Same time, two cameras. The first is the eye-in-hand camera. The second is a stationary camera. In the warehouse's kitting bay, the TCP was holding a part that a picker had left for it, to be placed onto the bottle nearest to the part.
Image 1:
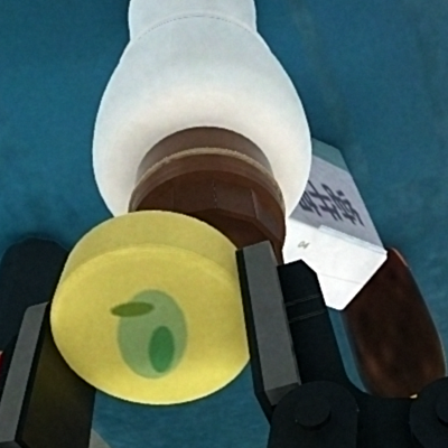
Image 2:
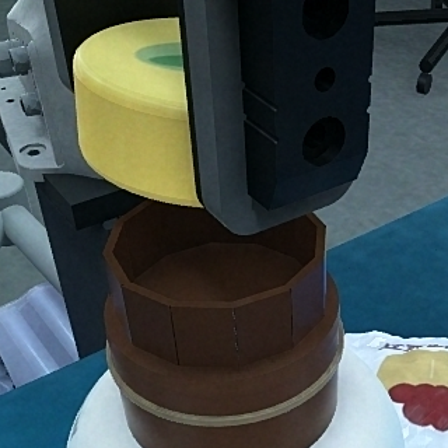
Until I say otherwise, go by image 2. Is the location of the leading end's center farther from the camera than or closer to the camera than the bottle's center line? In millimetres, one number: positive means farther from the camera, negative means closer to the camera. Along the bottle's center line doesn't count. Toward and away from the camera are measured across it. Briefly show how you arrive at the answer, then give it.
Image 2: leading end at x=212, y=150, bottle at x=217, y=239
Image 1: leading end at x=157, y=291, bottle at x=210, y=270
Let g be the gap along the axis, d the offset away from image 2's camera, and s the offset to the right in image 2
s ≈ 0.5 mm
In image 2 it looks 14.0 mm out along the axis: 0.83 g + 0.56 d = 14.0
In image 1 it looks -11.4 mm across the axis (right is positive): -0.98 d + 0.2 s = -11.4
Solving: g = 9.0 mm, d = 11.7 mm
=> 11.7
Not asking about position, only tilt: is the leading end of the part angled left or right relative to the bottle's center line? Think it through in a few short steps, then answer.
Leading end at x=212, y=150
10 mm back along its center line: x=213, y=89
If it were straight, that would be at x=206, y=91
The difference has a component of 7.0 px right
At about 6.67 px/mm, that's 7.0 / 6.67 = 1.0 mm
Its rear end leans asin(1.0 / 10) = 6° that way, so its leading end points left
=> left
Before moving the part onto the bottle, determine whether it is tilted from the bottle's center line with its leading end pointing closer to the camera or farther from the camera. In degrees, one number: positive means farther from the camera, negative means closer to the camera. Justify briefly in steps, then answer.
Leading end at x=212, y=150
10 mm back along its center line: x=213, y=89
If it were straight, that would be at x=206, y=91
The difference has a component of 1.7 px farther from the camera
At about 2.9 px/mm, that's 1.7 / 2.9 = 0.6 mm
Its rear end leans asin(0.6 / 10) = 3° that way, so its leading end points closer to the camera
=> -3
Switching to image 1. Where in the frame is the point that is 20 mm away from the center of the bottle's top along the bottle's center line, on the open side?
x=215, y=335
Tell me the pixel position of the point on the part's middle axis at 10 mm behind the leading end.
x=153, y=320
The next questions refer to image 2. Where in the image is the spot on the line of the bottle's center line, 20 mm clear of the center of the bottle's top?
x=205, y=120
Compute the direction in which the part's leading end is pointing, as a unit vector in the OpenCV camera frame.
[-0.12, 0.80, 0.59]
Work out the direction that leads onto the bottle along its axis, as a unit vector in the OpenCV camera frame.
[-0.02, 0.75, 0.66]
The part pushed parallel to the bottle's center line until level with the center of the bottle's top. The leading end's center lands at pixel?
x=216, y=198
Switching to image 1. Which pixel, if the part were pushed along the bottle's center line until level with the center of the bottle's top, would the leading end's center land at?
x=158, y=264
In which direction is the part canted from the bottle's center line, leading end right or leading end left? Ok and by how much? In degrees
right, 3°
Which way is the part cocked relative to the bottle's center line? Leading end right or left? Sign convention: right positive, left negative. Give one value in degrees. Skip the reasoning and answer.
3
